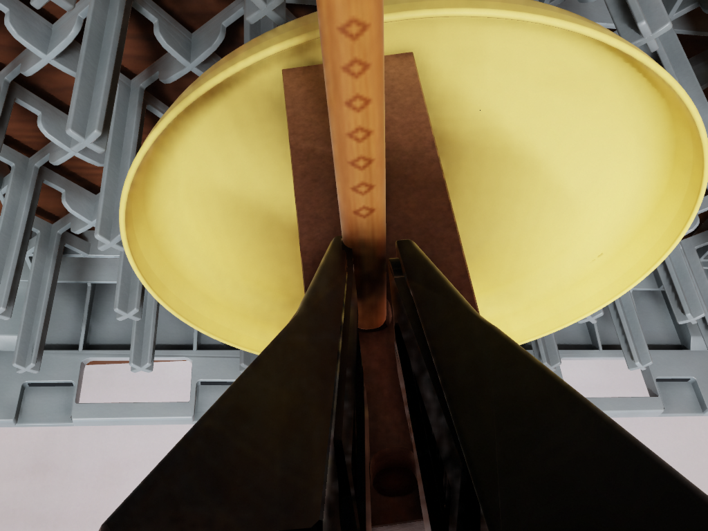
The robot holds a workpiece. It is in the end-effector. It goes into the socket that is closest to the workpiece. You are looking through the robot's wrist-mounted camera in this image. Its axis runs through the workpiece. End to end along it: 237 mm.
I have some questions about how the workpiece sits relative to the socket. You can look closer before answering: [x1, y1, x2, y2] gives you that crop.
[290, 260, 430, 400]
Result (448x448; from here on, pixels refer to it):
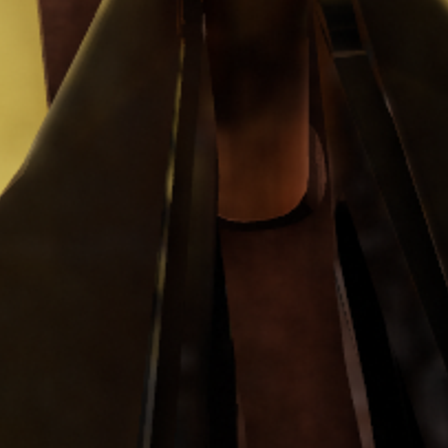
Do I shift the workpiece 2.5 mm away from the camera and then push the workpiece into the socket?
Yes. It's already straight, so go ahead.
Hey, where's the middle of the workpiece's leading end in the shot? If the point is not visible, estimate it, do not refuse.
[252, 179]
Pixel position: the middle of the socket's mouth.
[255, 169]
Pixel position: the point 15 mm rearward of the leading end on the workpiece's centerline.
[244, 55]
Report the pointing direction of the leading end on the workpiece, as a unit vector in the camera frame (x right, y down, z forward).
[0.05, 0.54, 0.84]
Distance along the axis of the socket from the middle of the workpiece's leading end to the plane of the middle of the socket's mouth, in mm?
3.1 mm
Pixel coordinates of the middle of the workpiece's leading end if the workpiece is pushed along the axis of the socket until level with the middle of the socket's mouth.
[254, 202]
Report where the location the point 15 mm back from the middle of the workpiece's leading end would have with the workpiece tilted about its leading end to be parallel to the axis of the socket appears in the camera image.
[240, 56]
